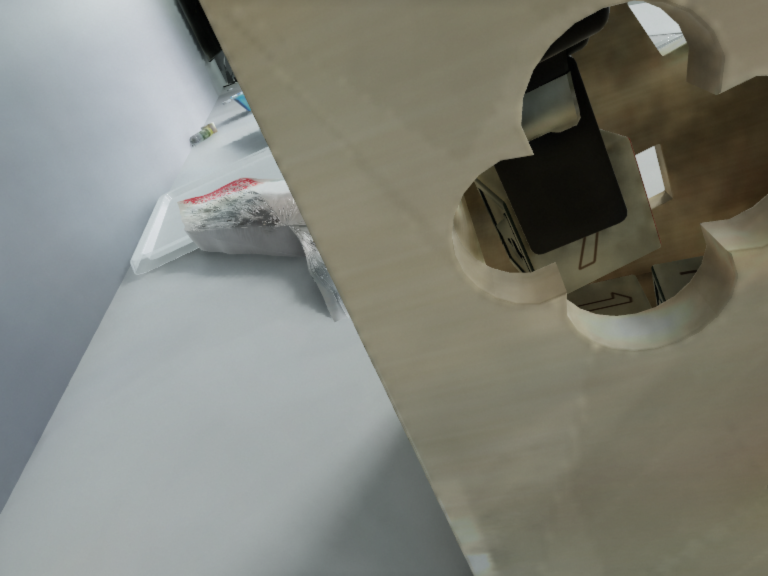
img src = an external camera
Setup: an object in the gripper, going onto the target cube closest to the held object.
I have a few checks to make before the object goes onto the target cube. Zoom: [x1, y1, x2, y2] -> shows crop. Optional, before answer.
[490, 190, 730, 430]
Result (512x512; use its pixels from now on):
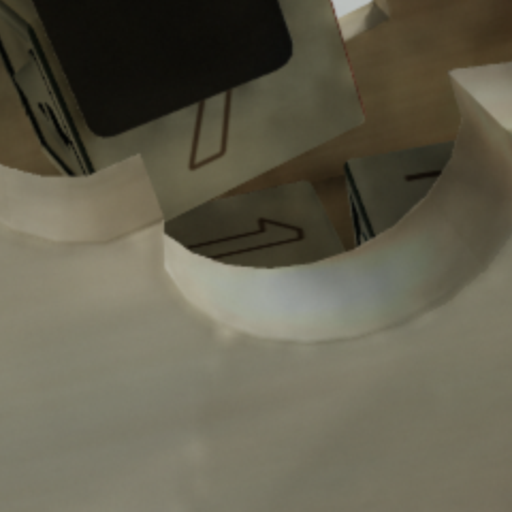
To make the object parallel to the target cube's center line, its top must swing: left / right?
Right
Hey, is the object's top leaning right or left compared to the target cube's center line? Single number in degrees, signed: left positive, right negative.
+7
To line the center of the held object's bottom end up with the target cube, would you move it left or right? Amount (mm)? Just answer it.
0.3 mm right
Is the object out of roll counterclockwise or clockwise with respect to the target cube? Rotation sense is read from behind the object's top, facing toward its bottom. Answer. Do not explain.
Counterclockwise
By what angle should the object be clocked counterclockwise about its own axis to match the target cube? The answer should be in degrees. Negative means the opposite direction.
-16
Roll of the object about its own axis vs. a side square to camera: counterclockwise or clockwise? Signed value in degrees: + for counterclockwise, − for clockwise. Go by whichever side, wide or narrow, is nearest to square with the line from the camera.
+15
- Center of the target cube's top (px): (218, 258)
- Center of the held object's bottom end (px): (190, 140)
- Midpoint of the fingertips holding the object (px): (155, 33)
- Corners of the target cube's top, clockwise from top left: (94, 223), (309, 174), (375, 302), (117, 351)
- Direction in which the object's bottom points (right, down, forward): [0.47, 0.78, 0.41]
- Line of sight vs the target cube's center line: 55 deg
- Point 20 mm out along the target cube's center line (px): (190, 131)
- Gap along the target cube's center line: 18.6 mm
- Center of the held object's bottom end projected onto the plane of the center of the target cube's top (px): (216, 258)
